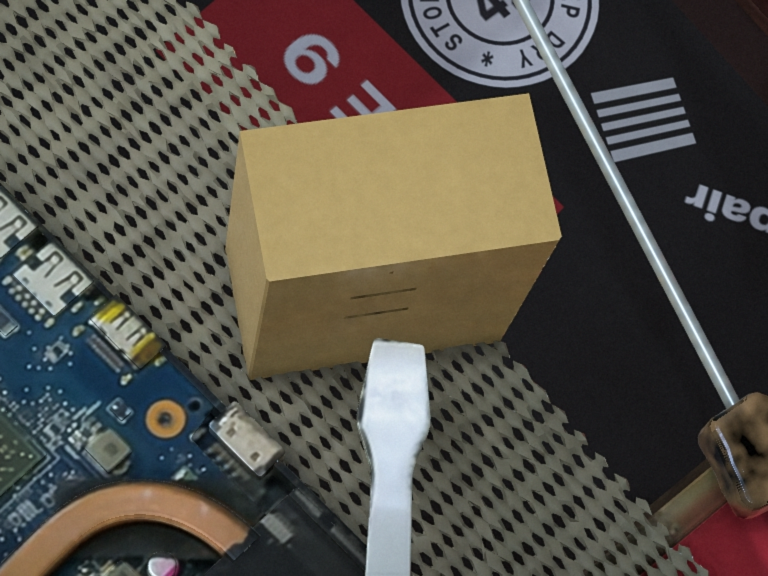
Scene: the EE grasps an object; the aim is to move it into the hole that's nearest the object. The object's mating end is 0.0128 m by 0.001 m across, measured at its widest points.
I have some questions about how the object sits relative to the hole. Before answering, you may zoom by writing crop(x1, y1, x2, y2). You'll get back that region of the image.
crop(230, 200, 590, 560)
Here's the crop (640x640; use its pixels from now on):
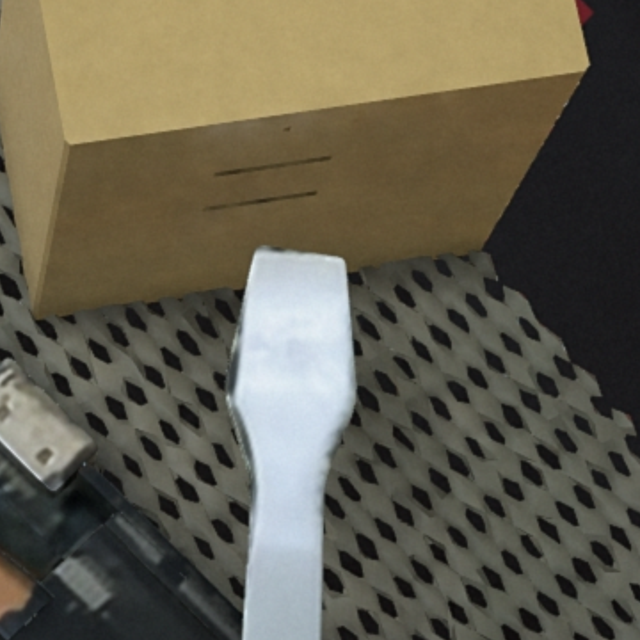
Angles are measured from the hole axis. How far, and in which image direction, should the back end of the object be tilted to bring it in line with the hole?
12.8° to the right
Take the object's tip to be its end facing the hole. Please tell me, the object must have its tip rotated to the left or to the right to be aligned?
To the left.
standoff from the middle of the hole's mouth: 11 mm
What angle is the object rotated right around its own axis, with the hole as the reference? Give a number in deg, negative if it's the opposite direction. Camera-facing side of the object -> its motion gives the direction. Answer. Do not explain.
-9.0
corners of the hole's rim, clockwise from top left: (214, 172), (332, 155), (331, 160), (212, 177)
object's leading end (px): (299, 246)
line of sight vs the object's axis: 72.3°
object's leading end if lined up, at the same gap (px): (290, 257)
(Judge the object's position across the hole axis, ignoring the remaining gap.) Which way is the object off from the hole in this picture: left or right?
right
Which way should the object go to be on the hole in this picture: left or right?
left
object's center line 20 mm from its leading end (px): (292, 425)
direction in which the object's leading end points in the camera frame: [0.04, -0.94, 0.33]
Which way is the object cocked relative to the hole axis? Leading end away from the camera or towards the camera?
away
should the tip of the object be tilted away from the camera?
no
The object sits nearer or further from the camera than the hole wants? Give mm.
Nearer, 3 mm.
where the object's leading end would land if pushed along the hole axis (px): (280, 155)
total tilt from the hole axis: 13.1°
